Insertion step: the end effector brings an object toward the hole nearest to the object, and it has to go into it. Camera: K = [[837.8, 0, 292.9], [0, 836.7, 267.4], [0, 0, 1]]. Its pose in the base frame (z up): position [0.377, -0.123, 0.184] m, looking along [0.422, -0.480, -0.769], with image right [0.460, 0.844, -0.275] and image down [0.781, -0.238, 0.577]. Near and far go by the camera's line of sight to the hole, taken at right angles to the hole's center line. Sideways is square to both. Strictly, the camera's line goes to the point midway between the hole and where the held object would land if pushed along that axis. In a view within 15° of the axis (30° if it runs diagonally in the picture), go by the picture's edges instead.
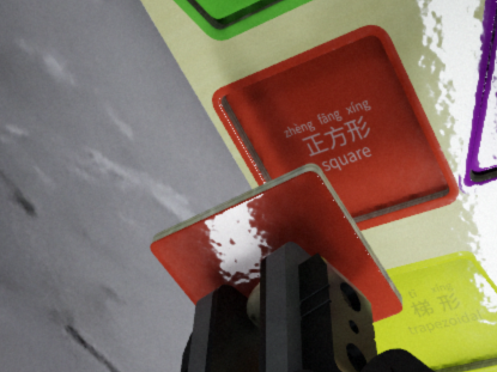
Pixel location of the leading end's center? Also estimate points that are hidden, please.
[279, 269]

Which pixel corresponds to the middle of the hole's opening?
[334, 146]

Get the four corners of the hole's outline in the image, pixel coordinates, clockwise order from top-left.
[216, 98], [376, 31], [453, 195], [298, 241]

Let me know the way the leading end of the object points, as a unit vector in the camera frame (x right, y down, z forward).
[0.07, -0.61, 0.79]

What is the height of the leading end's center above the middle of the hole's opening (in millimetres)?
36.6 mm

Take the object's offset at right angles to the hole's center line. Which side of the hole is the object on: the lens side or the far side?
the far side

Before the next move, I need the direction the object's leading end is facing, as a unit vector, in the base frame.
[-0.12, -0.17, -0.98]

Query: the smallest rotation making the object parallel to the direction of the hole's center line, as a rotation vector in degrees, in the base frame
[10, -7, 0]

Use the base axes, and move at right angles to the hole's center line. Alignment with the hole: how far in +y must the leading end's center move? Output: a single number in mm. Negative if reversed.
8.5

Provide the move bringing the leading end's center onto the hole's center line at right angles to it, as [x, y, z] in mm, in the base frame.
[-9.0, 8.5, 0.0]

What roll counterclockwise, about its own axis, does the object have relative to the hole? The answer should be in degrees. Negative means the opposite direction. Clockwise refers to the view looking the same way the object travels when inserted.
1

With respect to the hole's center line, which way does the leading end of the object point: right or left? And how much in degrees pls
Left, 12°

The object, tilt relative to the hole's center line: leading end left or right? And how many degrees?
Left, 12°

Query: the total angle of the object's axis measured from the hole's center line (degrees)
12°
